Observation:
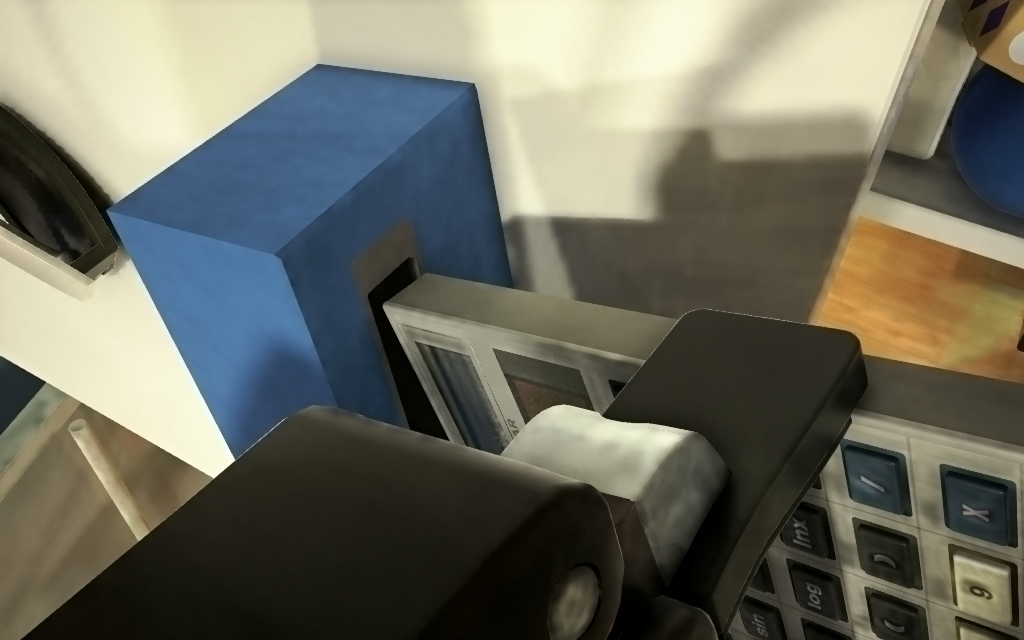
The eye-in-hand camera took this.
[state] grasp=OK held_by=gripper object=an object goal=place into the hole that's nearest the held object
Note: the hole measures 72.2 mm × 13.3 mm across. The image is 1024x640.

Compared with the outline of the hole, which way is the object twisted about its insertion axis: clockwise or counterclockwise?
It's twisted counterclockwise.
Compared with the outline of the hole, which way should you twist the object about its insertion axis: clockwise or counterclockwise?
Twist it clockwise.
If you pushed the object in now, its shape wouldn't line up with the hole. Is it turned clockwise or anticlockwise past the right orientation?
It's turned anticlockwise past it.
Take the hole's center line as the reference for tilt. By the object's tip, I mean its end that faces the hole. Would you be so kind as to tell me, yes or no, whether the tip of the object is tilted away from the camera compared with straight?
Yes
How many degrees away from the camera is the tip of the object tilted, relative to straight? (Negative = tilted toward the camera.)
14°
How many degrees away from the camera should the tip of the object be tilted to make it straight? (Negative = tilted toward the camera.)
-14°
